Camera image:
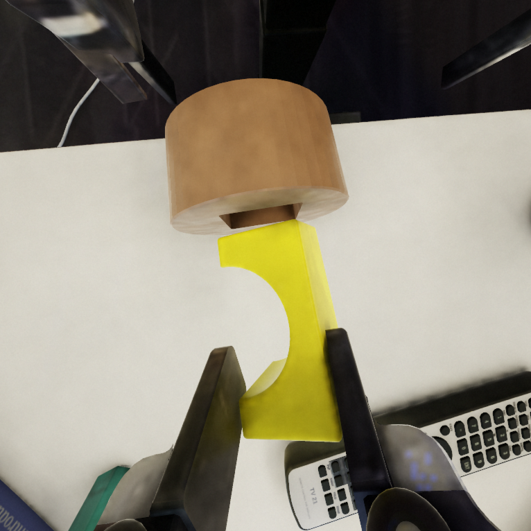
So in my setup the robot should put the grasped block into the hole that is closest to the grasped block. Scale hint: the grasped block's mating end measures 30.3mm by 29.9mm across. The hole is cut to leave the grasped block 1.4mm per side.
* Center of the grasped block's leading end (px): (270, 231)
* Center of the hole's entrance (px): (262, 217)
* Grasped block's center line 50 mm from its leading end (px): (296, 377)
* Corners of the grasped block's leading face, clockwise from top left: (215, 237), (296, 217), (315, 225), (252, 240)
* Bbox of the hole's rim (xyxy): [217, 202, 303, 229]
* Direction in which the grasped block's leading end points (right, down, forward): [-0.18, -0.95, 0.24]
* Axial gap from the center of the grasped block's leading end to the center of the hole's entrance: 8 mm
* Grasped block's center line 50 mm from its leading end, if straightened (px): (293, 378)
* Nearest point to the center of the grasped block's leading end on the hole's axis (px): (265, 236)
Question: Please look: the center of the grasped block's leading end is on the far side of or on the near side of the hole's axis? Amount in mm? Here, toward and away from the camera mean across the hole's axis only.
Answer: Near side, 13 mm
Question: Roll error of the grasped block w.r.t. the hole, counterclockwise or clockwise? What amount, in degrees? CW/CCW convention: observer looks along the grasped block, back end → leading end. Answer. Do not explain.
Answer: Counterclockwise, 21.9°
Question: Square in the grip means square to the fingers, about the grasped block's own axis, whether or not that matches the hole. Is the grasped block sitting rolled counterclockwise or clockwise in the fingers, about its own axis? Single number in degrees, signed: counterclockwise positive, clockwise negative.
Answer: 11.8
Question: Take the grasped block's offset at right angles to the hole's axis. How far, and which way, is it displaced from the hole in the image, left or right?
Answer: 2 mm right
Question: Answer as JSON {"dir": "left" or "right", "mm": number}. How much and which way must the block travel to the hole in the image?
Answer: {"dir": "left", "mm": 2}
